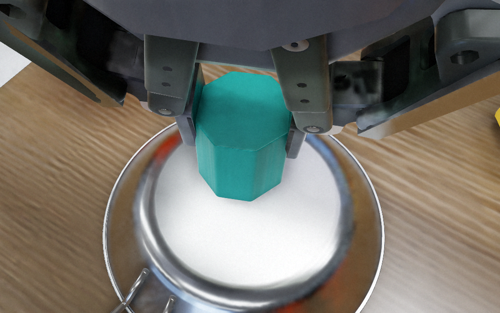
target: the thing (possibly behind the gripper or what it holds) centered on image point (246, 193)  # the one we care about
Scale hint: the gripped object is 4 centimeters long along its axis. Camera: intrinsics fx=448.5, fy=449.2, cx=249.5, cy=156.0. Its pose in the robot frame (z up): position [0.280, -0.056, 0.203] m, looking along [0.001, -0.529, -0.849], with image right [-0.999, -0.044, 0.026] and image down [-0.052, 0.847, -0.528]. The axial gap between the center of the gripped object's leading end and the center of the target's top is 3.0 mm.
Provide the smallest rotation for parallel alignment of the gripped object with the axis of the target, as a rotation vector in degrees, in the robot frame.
[0, 1, 0]

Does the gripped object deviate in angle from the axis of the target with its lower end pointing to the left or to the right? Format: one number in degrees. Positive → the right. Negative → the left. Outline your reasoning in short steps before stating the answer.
Lower end at (242, 163)
30 mm back along its center line: (244, 124)
If it were straight, that would be at (243, 125)
The difference has a component of 1.0 px to the right
At about 2.5 px/mm, that's 1.0 / 2.5 = 0.4 mm
Its top leans asin(0.4 / 30) = 1° that way, so its lower end points to the left
=> -1

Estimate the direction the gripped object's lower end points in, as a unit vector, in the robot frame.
[0.01, 0.01, -1.00]

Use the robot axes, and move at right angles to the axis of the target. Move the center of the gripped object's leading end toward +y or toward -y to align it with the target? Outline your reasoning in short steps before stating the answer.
Move to the right ≈ 2.3 mm, along [-1.00, -0.02, 0.00]
Move away from the viewer ≈ -13.4 mm, along [0.02, -1.00, 0.00]
y: 2.3 × -0.02 + -13.4 × -1.0 = 13.4 mm
=> +y

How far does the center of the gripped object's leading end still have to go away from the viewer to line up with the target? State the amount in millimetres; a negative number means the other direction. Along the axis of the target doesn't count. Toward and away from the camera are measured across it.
-13.4

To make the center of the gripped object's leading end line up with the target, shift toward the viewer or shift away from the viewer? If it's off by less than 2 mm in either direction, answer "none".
Toward

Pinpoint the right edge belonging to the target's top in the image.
(347, 196)

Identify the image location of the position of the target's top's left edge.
(144, 189)

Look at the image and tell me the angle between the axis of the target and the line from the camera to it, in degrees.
27°

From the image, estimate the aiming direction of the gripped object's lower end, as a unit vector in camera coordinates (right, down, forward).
[-0.04, 0.53, 0.85]

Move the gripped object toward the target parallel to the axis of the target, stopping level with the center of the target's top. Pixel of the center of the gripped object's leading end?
(242, 167)

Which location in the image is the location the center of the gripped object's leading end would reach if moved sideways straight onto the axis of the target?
(246, 190)
